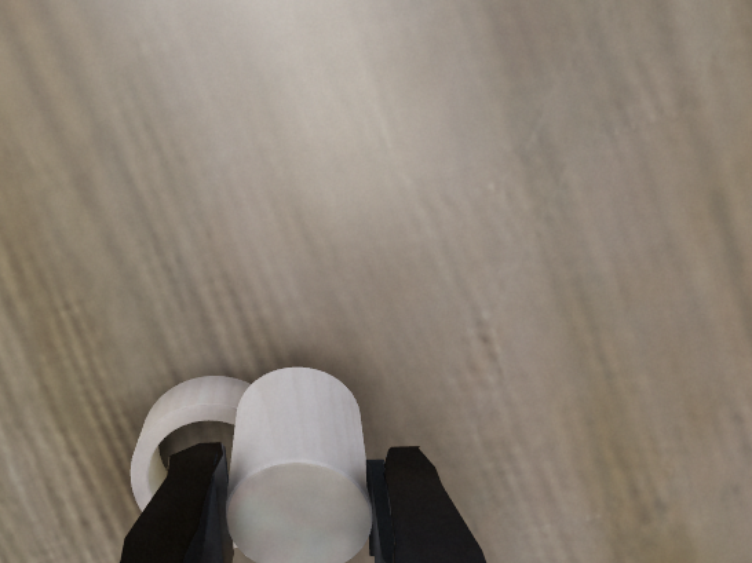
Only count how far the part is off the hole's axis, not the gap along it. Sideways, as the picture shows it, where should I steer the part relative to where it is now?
Further left
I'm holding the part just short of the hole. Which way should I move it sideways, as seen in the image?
Left.
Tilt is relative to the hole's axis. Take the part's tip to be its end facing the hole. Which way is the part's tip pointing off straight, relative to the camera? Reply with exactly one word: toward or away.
toward
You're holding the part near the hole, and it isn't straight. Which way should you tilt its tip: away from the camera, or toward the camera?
away
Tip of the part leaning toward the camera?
Yes
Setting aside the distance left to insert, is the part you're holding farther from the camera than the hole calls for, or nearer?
Nearer
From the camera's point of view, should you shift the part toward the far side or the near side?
The far side
